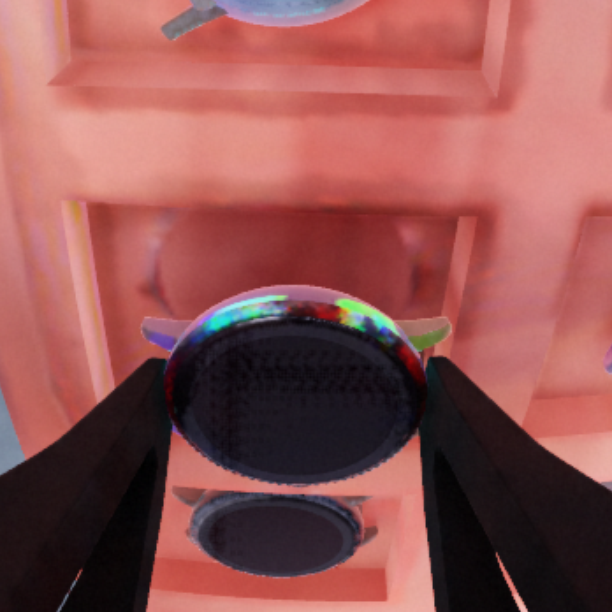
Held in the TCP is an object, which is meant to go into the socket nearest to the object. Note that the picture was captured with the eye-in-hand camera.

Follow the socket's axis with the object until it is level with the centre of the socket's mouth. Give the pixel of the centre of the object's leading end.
(298, 343)
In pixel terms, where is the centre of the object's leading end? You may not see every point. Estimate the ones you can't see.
(296, 367)
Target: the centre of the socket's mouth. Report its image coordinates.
(263, 342)
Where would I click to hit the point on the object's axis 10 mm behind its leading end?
(294, 408)
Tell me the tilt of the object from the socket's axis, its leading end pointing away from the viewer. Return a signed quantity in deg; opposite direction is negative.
2
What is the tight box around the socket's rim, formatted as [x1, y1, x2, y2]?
[57, 197, 478, 444]
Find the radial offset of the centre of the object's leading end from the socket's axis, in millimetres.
6
